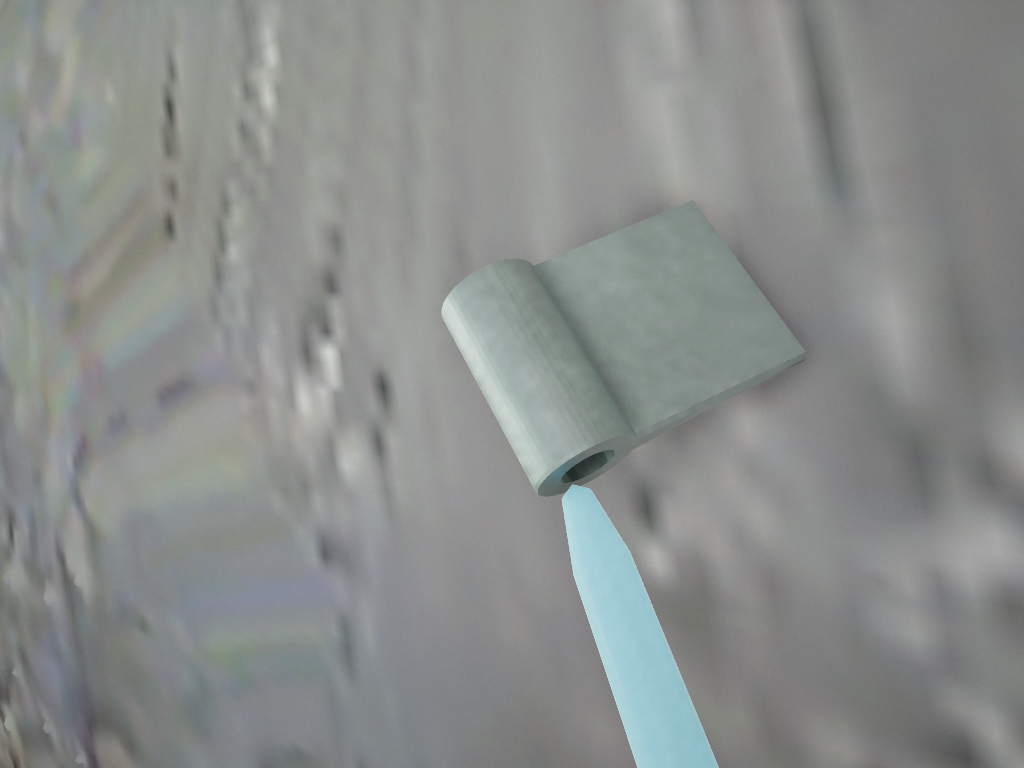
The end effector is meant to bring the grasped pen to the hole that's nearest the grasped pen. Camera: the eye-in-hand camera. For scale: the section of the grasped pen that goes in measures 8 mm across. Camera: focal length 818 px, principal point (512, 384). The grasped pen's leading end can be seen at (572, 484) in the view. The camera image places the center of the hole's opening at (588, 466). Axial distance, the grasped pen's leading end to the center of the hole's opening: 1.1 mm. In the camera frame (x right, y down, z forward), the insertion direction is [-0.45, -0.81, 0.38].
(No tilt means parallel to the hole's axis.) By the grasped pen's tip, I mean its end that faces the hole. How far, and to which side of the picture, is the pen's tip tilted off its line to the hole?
7° to the right
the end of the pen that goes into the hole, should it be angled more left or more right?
left
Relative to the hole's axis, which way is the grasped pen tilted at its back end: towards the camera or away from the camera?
towards
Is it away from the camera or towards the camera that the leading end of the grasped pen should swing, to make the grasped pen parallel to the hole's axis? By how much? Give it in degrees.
17° towards
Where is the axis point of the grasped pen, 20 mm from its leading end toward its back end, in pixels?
(619, 612)
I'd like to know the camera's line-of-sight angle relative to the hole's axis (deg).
75
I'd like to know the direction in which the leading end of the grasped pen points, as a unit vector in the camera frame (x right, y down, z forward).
[-0.25, -0.73, 0.63]
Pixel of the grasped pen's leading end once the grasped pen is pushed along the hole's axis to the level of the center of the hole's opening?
(568, 477)
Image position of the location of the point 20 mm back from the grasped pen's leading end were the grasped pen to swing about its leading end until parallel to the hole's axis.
(644, 613)
